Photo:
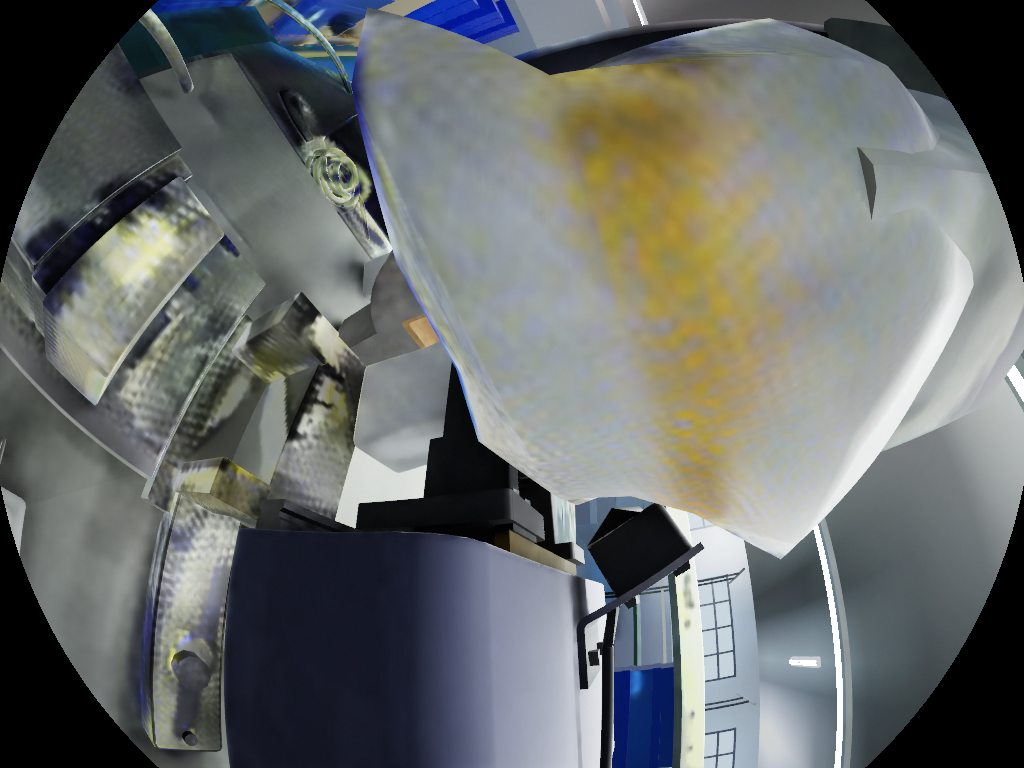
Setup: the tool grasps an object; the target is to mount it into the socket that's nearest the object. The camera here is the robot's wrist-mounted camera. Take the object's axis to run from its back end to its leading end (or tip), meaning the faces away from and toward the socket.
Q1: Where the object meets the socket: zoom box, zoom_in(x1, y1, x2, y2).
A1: zoom_in(310, 120, 680, 490)
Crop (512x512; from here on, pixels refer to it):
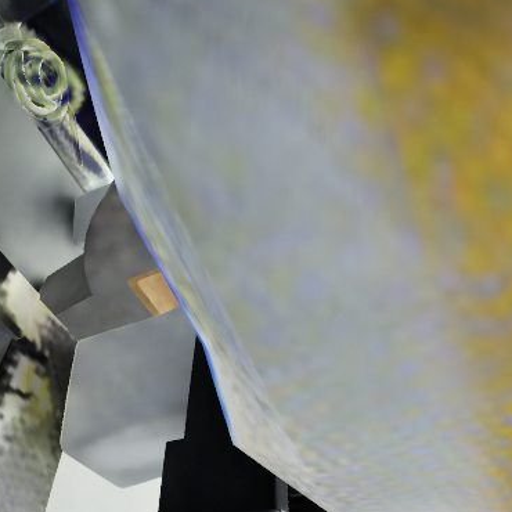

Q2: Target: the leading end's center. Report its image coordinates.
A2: (183, 336)

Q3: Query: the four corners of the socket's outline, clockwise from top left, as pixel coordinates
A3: (134, 280), (305, 225), (338, 300), (182, 340)

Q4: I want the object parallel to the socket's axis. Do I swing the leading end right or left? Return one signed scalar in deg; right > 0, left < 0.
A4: 9.1

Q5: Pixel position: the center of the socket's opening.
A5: (235, 289)

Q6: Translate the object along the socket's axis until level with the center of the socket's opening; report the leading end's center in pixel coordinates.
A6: (195, 288)

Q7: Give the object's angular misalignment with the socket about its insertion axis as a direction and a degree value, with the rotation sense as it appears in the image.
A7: clockwise 2.6 deg

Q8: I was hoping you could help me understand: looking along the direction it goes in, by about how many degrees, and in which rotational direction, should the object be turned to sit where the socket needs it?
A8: 2.6° counterclockwise

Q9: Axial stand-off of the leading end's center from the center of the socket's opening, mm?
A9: 22.6 mm

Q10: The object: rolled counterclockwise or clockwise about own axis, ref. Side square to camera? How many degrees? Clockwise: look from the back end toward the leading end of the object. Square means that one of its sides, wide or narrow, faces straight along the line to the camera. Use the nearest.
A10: 29.3° counterclockwise

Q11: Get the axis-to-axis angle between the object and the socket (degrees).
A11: 9.1
